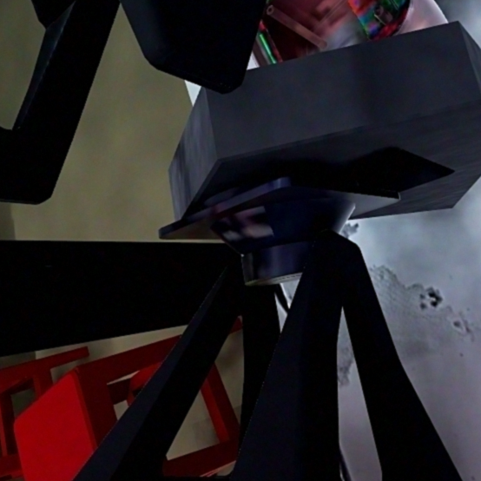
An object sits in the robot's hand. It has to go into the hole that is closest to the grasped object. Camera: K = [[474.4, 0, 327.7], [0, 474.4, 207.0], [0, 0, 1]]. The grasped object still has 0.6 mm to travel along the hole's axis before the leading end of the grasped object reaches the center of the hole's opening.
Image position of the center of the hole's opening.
(353, 188)
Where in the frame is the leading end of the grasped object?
(280, 195)
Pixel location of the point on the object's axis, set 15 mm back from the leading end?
(288, 245)
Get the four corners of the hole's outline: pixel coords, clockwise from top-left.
(236, 207), (389, 144), (458, 171), (330, 216)
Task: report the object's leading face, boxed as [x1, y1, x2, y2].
[200, 169, 357, 216]
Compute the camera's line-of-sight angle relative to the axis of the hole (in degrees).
76
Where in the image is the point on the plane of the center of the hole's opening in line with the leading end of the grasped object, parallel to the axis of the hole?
(279, 194)
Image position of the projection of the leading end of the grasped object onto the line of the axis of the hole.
(353, 190)
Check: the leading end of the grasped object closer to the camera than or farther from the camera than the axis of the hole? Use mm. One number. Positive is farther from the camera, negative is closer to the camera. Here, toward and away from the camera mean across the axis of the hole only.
-12.8
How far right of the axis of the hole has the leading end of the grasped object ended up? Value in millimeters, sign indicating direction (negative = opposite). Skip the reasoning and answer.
-22.8
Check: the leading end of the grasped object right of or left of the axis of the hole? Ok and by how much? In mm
22.8 mm left
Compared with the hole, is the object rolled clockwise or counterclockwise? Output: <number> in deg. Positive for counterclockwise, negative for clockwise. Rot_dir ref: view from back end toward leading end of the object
+5
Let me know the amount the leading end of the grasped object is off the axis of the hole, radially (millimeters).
26.1
